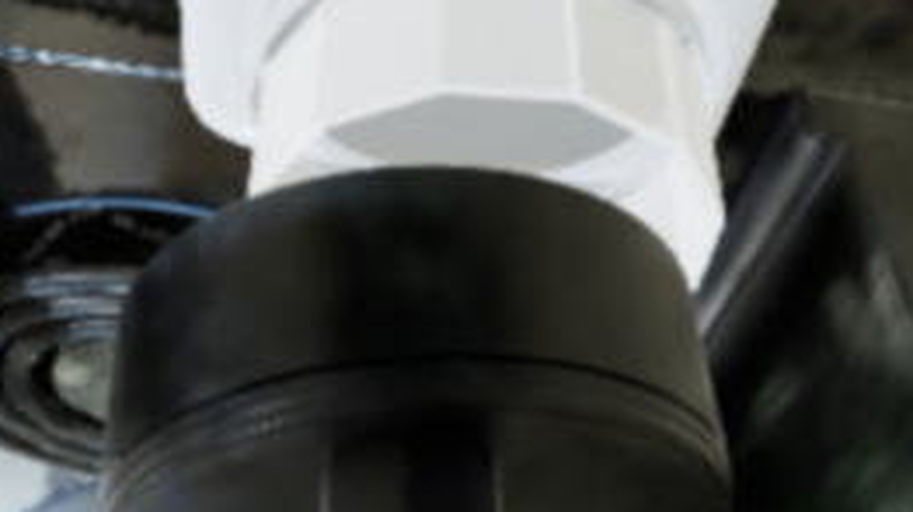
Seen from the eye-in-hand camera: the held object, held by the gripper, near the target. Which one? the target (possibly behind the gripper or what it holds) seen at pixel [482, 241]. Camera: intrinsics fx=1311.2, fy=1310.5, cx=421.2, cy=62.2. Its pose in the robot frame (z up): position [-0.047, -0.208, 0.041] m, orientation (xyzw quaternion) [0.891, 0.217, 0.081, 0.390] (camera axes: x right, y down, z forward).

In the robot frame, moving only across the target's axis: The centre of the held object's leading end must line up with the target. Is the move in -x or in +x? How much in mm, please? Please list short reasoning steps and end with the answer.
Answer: Move right ≈ 7.6 mm, along [0.89, 0.45, 0.00]
Move away from the camera ≈ 0.0 mm, along [0.45, -0.89, 0.00]
x: 7.6 × 0.89 + 0.0 × 0.45 = 6.8 mm
So: 6.8 mm +x

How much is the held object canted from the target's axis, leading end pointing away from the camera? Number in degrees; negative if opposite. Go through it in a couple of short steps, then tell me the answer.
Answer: If it were straight, the held object would be seen about 59° from end-on
It's seen about 60° from end-on
Its tail end leans 60 - 59 = 1° away from the camera, so its leading end points toward the camera
So: -1

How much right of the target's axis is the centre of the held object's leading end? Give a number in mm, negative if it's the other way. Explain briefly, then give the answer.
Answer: Leading end at [406, 332], target at [482, 241]
Gap along the axis ≈ 11.0 mm
Pushed straight on, it lands at [409, 239]
Its miss has a component of 73.3 px left
Scale that way ≈ 9.7 px/mm
Offset = 73.3 / 9.7 = 7.6 mm
So: -7.6

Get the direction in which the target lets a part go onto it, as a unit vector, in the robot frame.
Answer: [0.00, 0.00, -1.00]

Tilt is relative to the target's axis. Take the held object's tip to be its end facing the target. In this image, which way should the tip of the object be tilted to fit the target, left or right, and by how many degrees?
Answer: Right, 5 degrees

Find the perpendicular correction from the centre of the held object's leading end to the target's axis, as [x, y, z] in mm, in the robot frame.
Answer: [6.7, 3.4, 0.0]

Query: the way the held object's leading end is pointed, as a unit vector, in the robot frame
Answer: [-0.09, -0.02, -1.00]

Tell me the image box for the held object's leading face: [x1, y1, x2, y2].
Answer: [117, 159, 688, 458]

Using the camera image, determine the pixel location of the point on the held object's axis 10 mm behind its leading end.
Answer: [412, 428]

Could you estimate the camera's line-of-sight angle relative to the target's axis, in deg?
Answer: 55

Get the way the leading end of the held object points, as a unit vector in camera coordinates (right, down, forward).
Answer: [-0.06, -0.75, 0.66]

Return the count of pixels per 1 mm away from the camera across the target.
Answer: 5.7

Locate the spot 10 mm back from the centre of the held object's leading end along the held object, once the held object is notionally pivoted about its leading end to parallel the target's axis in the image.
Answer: [402, 427]

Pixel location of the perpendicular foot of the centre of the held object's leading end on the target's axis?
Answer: [483, 334]
